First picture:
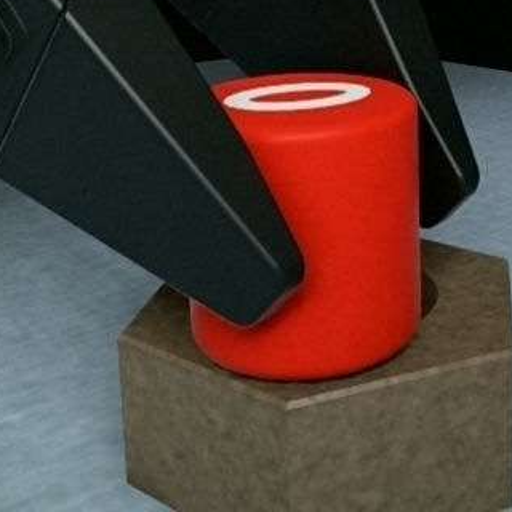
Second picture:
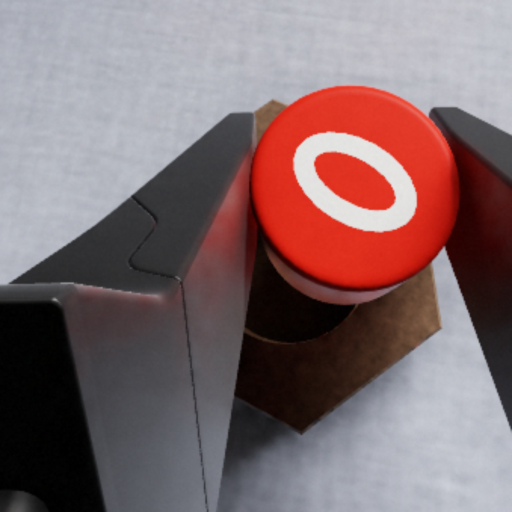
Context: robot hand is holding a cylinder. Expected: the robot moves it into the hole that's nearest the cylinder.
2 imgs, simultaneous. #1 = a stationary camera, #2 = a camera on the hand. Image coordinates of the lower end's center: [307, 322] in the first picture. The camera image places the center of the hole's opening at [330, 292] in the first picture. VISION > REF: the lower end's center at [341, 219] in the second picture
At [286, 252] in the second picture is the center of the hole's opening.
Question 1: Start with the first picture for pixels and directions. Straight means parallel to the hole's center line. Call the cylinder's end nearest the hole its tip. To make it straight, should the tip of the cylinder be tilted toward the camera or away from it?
The tip should be tilted 2° toward the camera.
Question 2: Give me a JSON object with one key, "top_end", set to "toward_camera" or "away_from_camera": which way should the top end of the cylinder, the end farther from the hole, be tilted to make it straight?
{"top_end": "away_from_camera"}
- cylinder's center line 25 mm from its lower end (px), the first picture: [299, 131]
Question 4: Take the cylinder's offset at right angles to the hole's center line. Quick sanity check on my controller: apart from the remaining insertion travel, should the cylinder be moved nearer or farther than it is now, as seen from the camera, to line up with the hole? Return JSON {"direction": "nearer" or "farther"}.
{"direction": "farther"}
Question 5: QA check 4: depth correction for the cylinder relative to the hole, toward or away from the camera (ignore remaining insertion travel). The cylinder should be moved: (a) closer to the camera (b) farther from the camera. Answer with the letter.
b
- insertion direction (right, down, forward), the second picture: [0.07, 0.34, 0.94]
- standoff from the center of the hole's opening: 0.9 mm
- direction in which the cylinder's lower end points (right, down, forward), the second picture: [0.04, 0.36, 0.93]
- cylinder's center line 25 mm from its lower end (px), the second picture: [351, 187]
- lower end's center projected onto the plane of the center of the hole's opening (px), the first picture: [307, 329]
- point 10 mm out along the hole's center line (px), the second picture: [283, 245]
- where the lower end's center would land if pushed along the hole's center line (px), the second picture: [341, 220]
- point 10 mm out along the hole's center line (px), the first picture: [328, 223]
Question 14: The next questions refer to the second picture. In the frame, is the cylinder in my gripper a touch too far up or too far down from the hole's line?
up
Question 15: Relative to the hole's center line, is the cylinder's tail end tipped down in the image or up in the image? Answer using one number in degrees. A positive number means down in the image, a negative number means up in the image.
-1
